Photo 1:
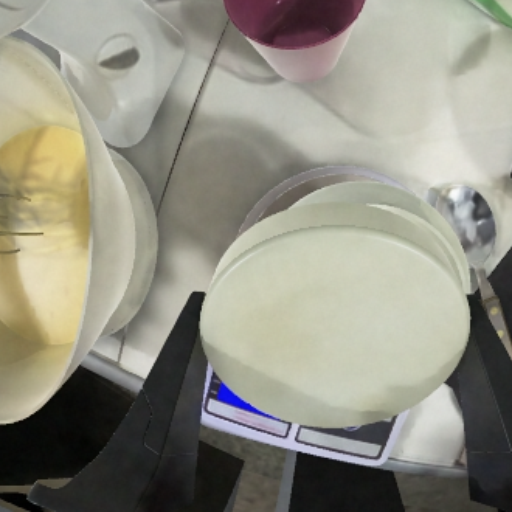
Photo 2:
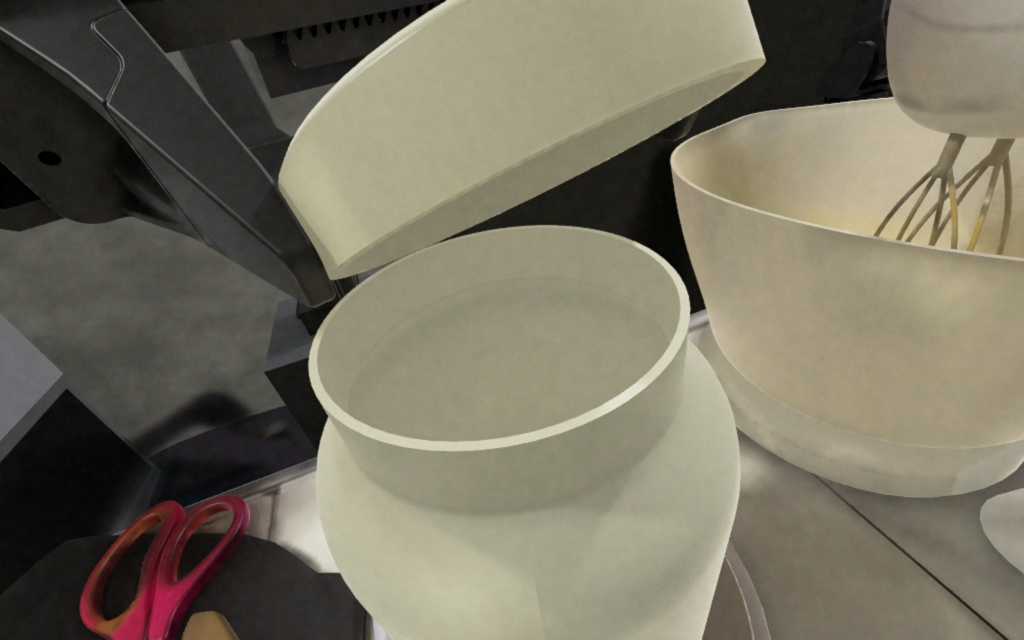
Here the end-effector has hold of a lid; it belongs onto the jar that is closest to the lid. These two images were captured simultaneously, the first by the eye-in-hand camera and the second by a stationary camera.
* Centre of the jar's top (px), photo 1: [370, 305]
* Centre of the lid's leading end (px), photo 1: [334, 316]
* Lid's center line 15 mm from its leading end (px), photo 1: [336, 348]
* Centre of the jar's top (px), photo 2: [493, 299]
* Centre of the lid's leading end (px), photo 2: [529, 188]
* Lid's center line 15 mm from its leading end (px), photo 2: [494, 109]
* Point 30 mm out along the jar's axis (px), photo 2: [458, 139]
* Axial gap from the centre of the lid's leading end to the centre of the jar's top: 18.1 mm
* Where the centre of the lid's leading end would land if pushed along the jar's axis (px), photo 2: [540, 272]
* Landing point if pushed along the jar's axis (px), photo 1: [334, 306]
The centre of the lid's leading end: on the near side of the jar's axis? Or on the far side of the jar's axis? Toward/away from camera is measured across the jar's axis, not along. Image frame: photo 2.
Far side
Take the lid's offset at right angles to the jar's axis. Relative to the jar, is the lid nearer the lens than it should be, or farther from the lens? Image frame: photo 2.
Farther
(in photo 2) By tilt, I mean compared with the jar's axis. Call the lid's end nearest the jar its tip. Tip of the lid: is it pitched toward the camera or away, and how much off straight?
Toward, 23°
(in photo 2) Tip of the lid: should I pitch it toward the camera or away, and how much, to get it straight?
Away, 23°
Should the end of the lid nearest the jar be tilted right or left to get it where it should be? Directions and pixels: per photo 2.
left
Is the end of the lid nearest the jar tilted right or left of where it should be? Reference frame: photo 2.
right
